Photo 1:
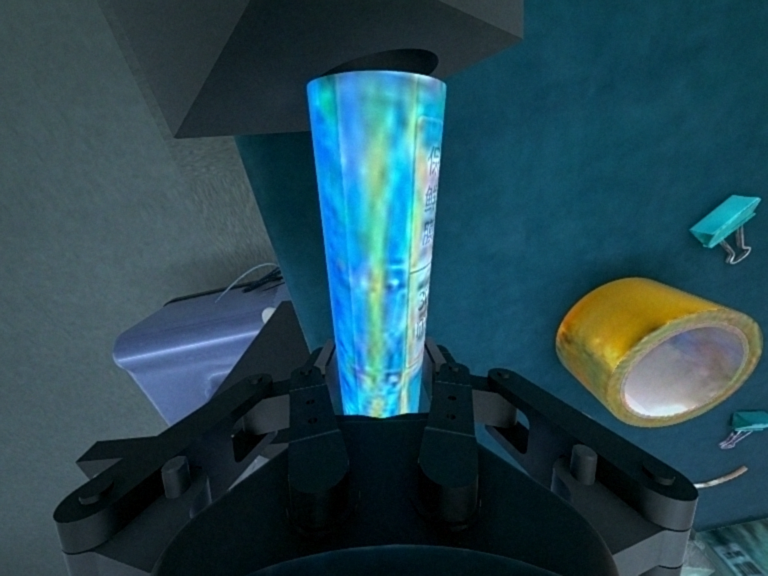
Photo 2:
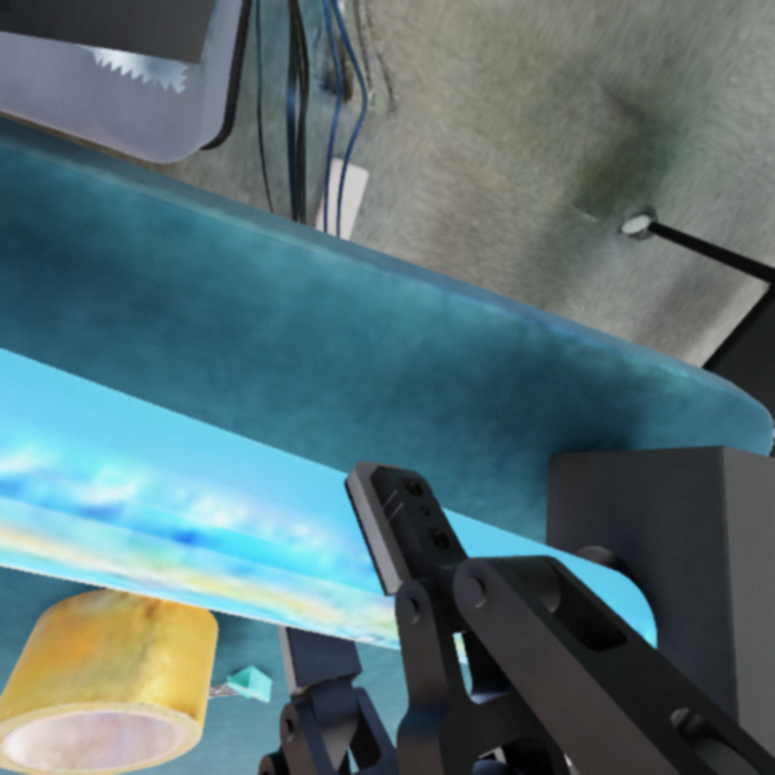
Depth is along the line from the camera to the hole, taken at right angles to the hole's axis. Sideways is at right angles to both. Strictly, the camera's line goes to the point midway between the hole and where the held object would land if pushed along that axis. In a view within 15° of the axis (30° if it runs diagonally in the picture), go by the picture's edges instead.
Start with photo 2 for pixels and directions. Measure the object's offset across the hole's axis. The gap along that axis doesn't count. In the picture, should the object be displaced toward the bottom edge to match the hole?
No
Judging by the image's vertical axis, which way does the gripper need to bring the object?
Up
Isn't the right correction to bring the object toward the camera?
No
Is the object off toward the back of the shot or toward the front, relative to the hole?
Toward the front
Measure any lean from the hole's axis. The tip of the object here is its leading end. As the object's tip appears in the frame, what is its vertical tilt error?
Tip tilted down
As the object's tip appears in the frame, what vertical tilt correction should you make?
Tip tilted up
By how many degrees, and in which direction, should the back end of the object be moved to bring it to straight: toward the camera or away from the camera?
8°, away from the camera
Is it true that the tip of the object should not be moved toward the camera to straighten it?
No
